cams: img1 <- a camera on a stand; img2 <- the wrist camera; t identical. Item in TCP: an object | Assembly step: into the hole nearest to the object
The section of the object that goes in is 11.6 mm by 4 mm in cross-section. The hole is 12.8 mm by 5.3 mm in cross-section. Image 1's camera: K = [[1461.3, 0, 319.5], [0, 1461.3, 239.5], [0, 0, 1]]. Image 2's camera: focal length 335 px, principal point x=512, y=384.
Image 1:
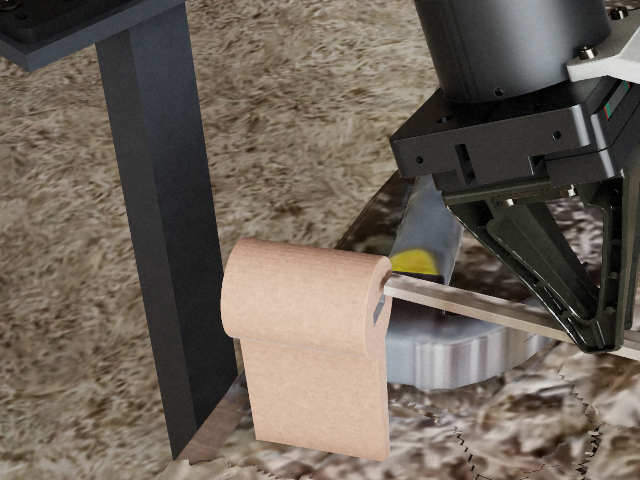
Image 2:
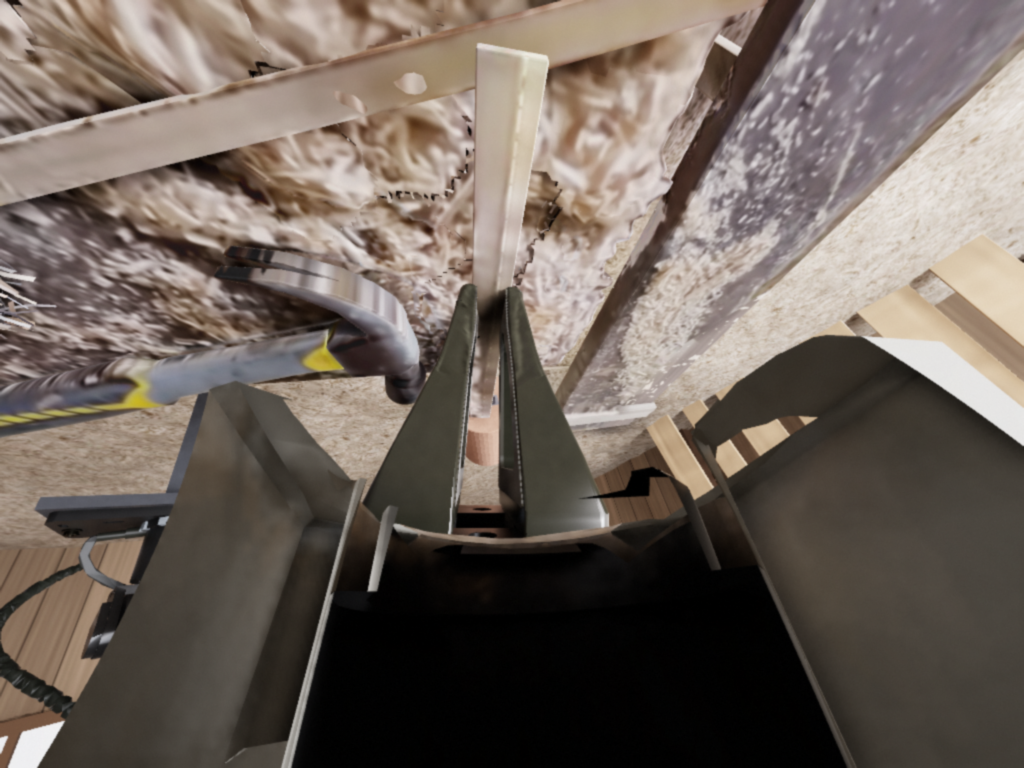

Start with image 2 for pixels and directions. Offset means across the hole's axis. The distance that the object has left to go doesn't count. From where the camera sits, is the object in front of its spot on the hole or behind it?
in front
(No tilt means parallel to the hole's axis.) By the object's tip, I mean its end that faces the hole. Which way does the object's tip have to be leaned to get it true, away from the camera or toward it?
Away
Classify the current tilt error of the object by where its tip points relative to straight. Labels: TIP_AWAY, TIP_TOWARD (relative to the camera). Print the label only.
TIP_TOWARD
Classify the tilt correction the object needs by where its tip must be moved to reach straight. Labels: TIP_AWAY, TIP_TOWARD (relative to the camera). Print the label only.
TIP_AWAY
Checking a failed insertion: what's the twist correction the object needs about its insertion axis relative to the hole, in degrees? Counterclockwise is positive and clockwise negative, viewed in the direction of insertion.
12°
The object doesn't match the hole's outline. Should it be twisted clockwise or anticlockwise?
anticlockwise
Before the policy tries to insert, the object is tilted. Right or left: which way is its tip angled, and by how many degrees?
Left, 6 degrees
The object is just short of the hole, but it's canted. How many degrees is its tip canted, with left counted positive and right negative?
+6°
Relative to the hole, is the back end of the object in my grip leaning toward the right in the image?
Yes
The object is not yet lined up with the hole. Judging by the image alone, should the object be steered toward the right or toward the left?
Toward the right
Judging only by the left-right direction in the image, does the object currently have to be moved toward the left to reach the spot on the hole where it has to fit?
No
